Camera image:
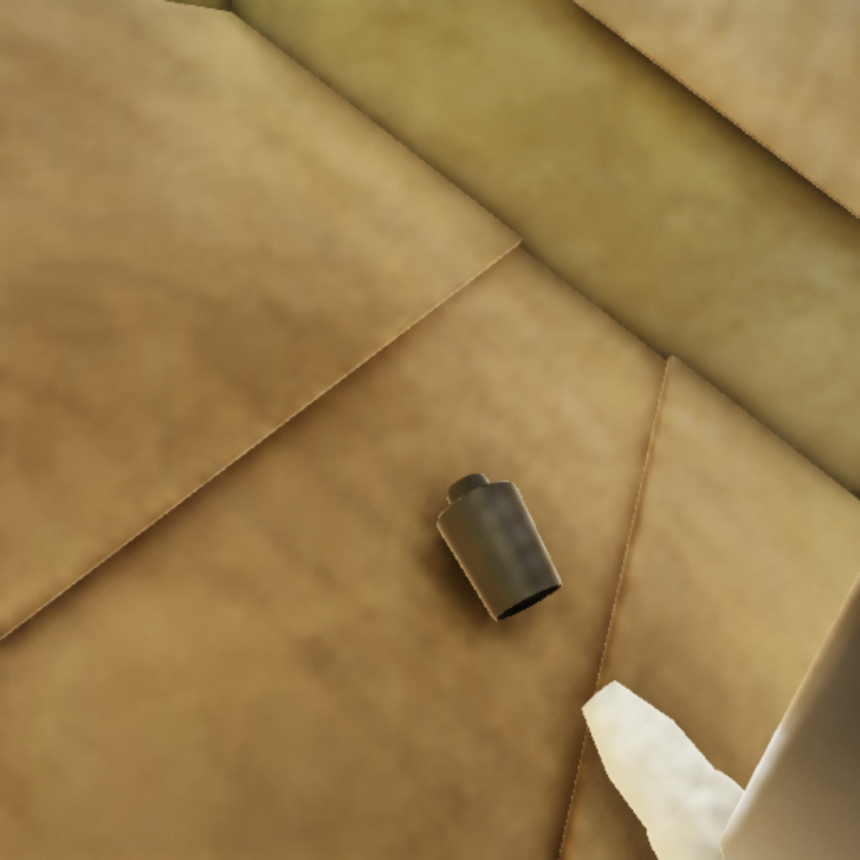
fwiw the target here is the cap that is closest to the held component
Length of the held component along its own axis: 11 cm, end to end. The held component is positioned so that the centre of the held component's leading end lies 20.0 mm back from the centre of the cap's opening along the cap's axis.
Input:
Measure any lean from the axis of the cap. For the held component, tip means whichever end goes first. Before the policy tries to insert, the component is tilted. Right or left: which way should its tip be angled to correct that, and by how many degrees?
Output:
Right, 10.3 degrees

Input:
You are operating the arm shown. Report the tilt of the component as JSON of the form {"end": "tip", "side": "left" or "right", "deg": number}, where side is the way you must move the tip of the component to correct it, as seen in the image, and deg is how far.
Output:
{"end": "tip", "side": "right", "deg": 10.3}

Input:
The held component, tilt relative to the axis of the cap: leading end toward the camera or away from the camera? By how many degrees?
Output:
away, 11.3°

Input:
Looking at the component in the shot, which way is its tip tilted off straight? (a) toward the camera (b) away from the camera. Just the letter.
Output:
b

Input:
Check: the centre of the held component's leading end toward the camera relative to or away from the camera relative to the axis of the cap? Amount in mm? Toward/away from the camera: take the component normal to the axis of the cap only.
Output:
Can't tell exactly from this view: somewhere between 11 mm toward and 1 mm away. I'd look again from closer, or from another side.

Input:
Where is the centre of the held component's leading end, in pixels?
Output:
(599, 695)

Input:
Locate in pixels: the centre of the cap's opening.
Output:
(527, 601)

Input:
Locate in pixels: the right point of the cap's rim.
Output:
(560, 583)

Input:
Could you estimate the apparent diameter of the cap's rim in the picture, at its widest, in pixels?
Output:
74 px

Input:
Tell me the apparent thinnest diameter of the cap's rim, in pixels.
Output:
9 px

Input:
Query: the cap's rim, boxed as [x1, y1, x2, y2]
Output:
[495, 583, 560, 619]

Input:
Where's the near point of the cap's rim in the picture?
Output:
(525, 597)

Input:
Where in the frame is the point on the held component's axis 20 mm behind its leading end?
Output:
(688, 808)

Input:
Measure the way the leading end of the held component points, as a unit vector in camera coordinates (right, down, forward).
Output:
[-0.52, -0.60, 0.60]

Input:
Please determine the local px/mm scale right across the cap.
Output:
5.1

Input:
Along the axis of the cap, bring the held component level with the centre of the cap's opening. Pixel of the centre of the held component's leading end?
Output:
(542, 593)

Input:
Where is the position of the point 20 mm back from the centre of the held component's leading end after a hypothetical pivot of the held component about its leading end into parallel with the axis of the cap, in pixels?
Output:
(667, 818)
